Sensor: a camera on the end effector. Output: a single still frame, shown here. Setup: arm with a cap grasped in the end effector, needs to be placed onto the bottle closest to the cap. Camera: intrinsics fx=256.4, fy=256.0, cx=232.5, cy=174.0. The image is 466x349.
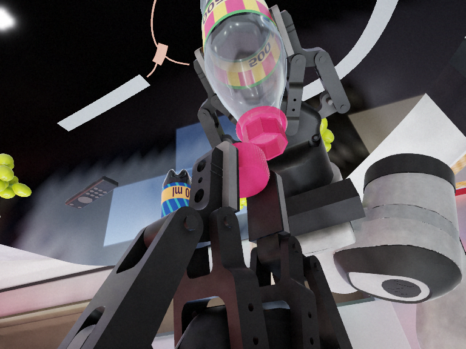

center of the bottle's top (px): [266, 147]
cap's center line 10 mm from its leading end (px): [241, 175]
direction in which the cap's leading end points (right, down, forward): [-0.11, -0.76, 0.64]
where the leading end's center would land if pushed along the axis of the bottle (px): [237, 154]
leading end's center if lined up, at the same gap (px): [268, 154]

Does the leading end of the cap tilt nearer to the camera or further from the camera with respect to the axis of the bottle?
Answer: further

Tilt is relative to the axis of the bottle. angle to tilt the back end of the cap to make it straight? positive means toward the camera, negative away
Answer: -4°

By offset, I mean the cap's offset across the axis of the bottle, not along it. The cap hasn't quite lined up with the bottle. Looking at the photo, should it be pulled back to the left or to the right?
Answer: It should be pulled back to the right.

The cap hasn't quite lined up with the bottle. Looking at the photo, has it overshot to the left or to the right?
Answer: It has overshot to the left.
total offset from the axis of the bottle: 17.2 mm
